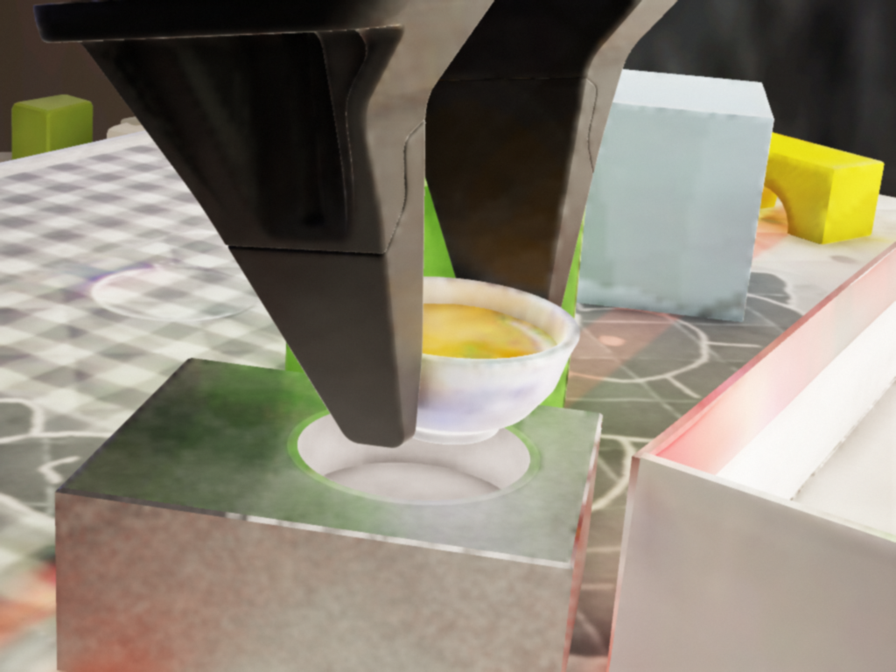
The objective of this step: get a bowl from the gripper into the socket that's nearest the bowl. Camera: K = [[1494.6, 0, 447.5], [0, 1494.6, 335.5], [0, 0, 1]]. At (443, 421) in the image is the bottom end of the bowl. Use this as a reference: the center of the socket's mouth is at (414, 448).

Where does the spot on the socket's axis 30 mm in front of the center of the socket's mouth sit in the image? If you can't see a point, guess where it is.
(427, 276)
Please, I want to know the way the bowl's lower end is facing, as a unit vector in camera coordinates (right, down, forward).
[-0.09, 0.94, 0.34]
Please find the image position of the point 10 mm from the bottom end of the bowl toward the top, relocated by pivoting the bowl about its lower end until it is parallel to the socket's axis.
(447, 366)
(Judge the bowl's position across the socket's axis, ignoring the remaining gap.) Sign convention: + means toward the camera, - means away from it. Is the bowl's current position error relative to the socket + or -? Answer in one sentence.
The error is -.
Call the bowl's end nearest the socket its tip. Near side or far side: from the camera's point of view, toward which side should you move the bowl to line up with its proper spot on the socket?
Near side
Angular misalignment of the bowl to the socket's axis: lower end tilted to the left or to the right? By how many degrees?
1° left
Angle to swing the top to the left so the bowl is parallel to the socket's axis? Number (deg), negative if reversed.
1
